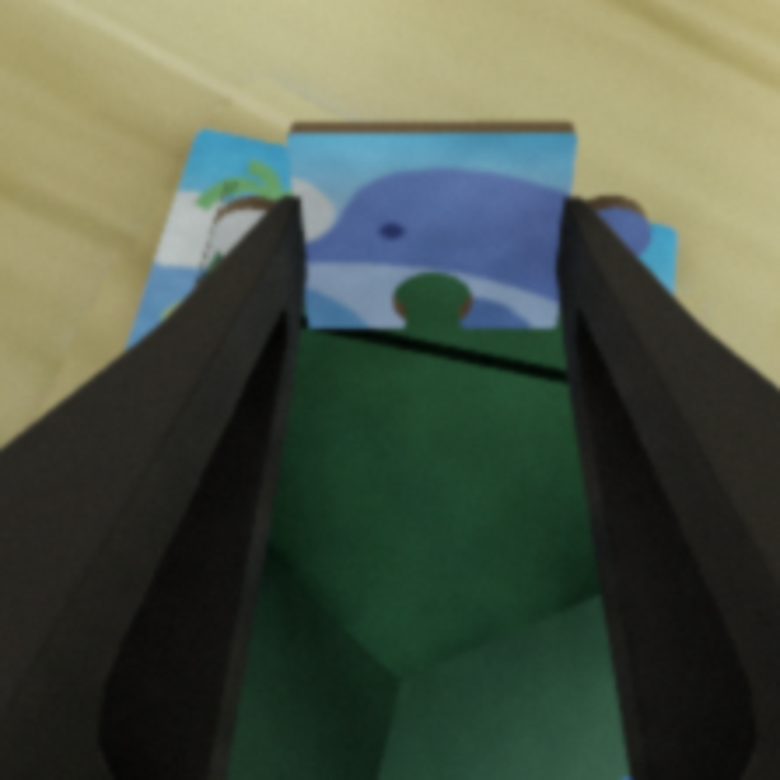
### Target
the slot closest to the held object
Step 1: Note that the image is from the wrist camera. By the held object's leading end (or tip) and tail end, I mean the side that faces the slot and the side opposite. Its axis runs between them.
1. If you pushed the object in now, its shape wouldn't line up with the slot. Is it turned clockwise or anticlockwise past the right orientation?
It's turned anticlockwise past it.
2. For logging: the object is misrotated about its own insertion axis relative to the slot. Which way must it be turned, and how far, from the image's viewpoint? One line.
clockwise 5 degrees
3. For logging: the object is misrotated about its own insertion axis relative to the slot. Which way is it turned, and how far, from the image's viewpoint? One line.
counterclockwise 5 degrees
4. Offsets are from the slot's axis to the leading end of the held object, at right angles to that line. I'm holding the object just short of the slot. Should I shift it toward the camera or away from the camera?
I should shift it away from the camera.
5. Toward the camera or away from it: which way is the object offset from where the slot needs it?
Toward
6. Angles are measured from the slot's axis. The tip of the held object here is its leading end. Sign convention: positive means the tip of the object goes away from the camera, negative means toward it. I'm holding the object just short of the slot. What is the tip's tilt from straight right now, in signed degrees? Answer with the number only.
17
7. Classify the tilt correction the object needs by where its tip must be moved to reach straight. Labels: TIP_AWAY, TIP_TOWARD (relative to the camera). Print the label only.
TIP_TOWARD
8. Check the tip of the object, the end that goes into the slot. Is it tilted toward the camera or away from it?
Away from it
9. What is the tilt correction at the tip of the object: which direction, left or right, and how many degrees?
Left, 8°
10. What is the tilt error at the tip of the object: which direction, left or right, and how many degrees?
Right, 8°
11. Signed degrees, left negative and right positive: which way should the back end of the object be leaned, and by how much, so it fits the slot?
+8°
